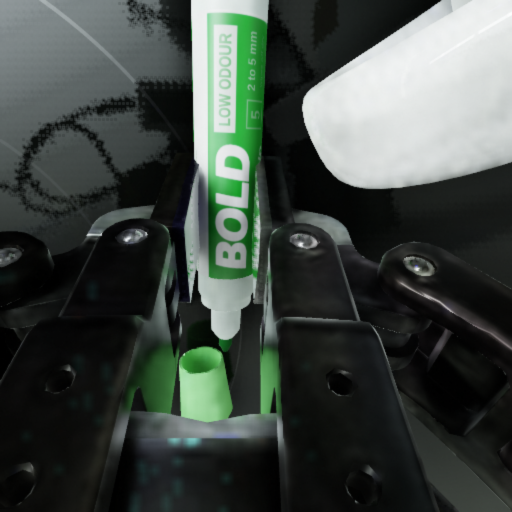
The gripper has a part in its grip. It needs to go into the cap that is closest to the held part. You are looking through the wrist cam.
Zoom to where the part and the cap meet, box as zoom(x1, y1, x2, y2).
zoom(160, 270, 310, 420)
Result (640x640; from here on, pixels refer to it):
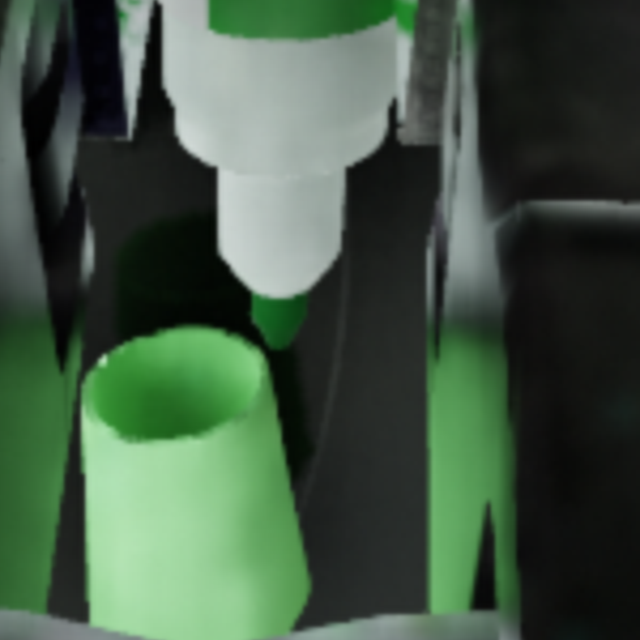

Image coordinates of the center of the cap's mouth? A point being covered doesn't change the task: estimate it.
[175, 382]

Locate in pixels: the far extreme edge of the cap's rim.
[173, 332]

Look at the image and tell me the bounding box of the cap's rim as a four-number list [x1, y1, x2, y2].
[89, 331, 261, 439]

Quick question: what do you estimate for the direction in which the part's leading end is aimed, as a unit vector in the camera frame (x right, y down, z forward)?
[-0.04, 0.93, 0.35]

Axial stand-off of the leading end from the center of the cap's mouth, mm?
5.4 mm

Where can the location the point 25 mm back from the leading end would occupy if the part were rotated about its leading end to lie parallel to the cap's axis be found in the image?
[254, 54]

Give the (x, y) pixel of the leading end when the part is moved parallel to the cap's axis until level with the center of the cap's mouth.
[283, 401]

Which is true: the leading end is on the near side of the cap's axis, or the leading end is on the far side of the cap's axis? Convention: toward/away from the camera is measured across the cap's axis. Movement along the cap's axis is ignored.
near side

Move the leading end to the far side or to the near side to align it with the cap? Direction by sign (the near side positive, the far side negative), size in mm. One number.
-4.2

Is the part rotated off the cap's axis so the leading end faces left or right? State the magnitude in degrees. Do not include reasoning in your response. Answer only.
left, 5°

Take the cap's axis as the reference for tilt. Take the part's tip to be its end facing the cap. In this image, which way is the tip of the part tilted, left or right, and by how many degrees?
Left, 5 degrees
